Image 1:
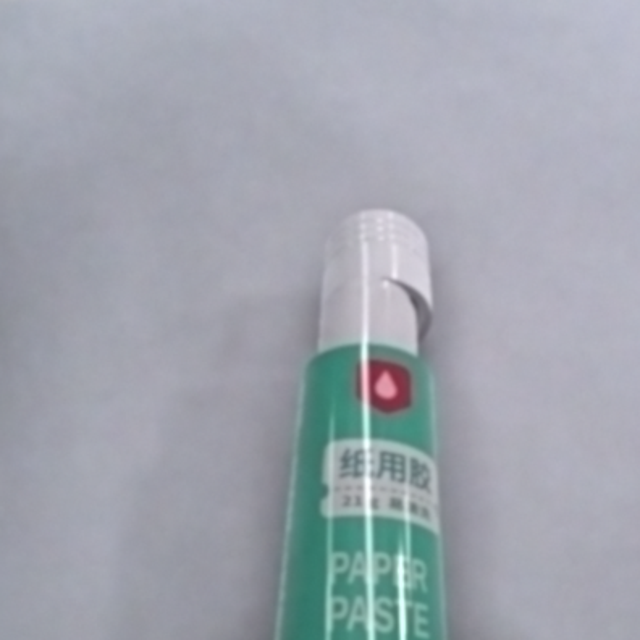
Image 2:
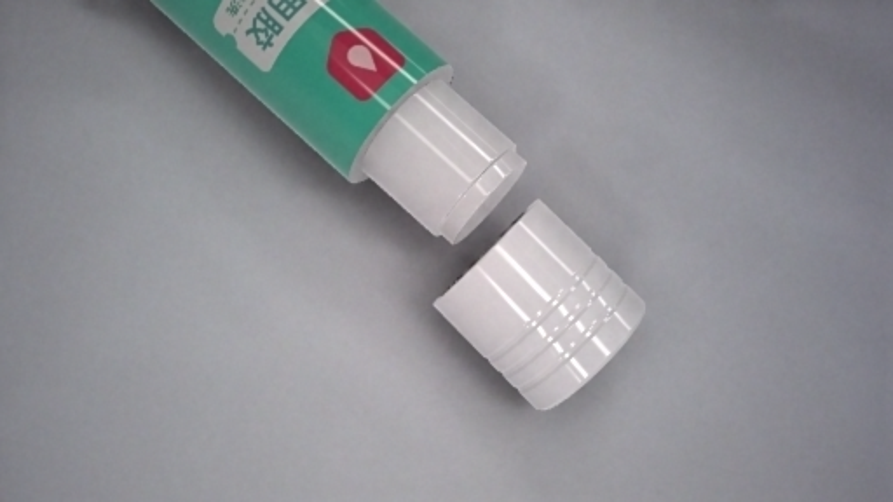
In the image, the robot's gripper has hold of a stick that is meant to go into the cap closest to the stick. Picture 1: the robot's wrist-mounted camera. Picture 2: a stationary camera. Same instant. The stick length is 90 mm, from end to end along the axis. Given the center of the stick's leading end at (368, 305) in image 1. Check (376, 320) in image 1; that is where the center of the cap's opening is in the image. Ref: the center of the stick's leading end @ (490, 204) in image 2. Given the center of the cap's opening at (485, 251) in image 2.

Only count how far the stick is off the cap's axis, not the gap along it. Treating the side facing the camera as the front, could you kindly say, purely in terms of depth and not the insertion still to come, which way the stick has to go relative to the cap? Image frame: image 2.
Toward the back
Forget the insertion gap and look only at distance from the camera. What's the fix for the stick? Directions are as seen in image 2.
Move it away from the camera.
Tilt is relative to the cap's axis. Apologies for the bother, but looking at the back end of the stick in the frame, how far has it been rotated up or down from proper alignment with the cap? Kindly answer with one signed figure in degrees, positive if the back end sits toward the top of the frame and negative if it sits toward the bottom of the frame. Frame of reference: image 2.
-3°
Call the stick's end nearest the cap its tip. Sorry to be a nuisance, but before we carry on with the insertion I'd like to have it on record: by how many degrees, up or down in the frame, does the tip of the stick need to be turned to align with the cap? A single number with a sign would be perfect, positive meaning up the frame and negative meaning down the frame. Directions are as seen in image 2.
-3°
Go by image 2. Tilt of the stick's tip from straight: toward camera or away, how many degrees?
Toward, 6°
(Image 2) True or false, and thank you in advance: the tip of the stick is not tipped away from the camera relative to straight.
True
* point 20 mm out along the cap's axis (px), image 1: (375, 389)
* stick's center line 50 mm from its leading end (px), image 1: (363, 542)
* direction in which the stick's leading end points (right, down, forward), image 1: [0.02, -0.80, 0.60]
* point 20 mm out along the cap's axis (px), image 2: (400, 167)
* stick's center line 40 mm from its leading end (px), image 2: (309, 43)
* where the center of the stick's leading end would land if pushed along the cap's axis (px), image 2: (512, 225)
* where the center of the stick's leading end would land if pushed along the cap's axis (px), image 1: (369, 290)
